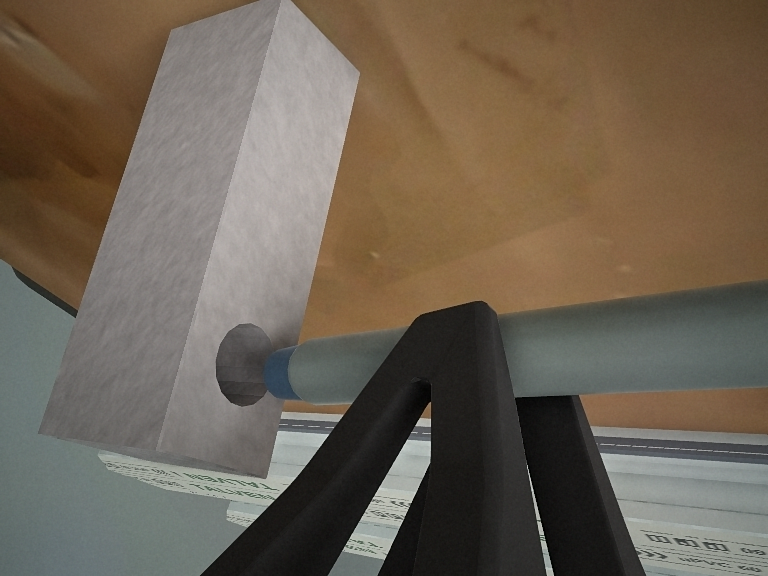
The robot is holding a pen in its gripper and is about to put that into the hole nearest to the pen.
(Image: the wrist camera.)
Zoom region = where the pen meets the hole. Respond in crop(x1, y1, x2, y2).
crop(140, 210, 470, 540)
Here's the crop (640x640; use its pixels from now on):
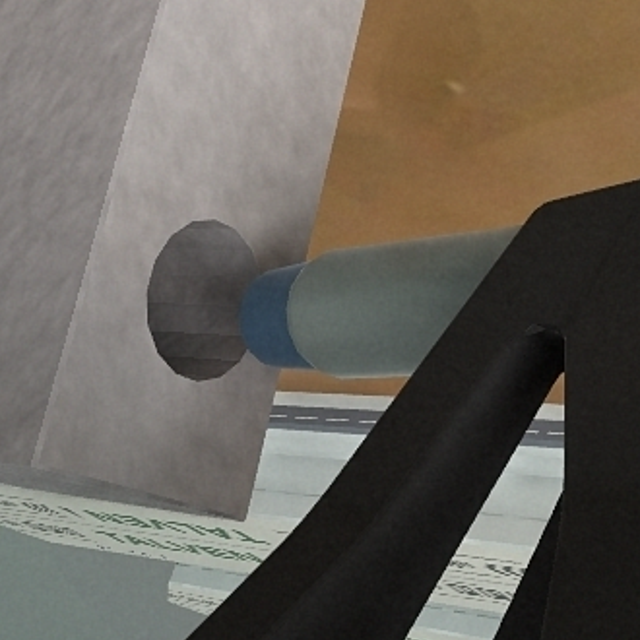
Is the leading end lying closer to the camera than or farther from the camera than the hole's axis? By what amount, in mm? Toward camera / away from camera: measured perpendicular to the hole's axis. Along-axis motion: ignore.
Farther, 2 mm
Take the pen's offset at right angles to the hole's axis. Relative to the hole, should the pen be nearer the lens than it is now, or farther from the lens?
Nearer
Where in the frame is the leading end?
x=279, y=318
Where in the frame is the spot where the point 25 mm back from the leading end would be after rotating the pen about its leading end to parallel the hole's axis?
x=467, y=327
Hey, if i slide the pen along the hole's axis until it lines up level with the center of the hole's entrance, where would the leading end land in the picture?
x=220, y=315
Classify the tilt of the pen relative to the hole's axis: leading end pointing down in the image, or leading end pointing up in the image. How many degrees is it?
Down, 4.7°
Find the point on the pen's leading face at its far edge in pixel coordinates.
x=319, y=319
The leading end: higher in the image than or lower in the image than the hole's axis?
Lower
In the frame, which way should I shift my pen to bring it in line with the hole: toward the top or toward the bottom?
top
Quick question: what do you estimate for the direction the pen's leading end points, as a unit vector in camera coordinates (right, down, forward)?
[-0.70, 0.13, 0.70]
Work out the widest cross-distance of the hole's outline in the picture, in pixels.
163 px
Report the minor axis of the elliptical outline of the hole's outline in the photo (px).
114 px
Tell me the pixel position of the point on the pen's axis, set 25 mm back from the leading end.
x=435, y=305
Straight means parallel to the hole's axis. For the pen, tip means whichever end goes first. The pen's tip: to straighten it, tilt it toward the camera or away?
Toward, by 11.2°.
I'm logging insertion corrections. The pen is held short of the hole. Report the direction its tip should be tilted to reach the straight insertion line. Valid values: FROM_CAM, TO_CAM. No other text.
TO_CAM
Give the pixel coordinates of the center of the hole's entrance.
x=206, y=299
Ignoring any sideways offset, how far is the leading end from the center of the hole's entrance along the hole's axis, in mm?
9 mm
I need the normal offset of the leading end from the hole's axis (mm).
3 mm
